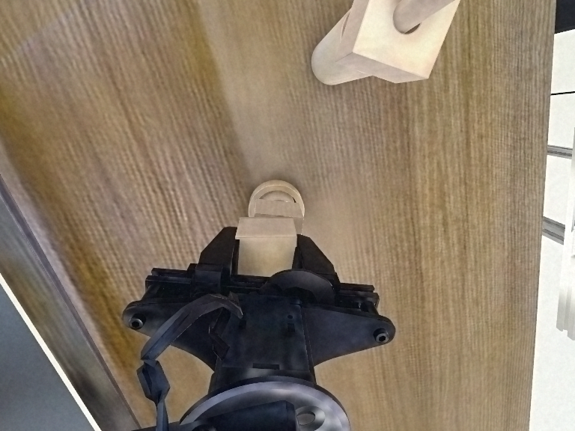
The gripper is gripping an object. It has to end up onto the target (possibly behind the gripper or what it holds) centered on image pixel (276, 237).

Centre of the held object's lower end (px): (266, 239)
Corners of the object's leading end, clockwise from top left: (239, 216), (292, 216), (292, 261), (241, 261)
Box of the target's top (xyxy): [250, 212, 304, 261]
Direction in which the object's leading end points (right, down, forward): [-0.06, -0.33, 0.94]
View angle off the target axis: 24 deg
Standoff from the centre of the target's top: 2.3 mm
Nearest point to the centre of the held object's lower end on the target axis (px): (276, 239)
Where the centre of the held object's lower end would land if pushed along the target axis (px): (266, 237)
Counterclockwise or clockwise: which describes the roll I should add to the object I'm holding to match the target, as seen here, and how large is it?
Clockwise, 6°.
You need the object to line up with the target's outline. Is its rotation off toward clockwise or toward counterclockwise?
It's off toward counterclockwise.
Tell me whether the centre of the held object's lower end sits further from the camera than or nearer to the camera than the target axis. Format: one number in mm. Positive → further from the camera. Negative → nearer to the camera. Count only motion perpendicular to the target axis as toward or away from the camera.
-0.4
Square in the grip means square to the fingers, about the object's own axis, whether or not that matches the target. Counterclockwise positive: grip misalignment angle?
+6°
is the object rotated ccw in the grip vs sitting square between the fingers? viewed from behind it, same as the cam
yes
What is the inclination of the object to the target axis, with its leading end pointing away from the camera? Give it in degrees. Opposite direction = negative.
0
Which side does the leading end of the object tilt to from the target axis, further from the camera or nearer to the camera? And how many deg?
0 deg
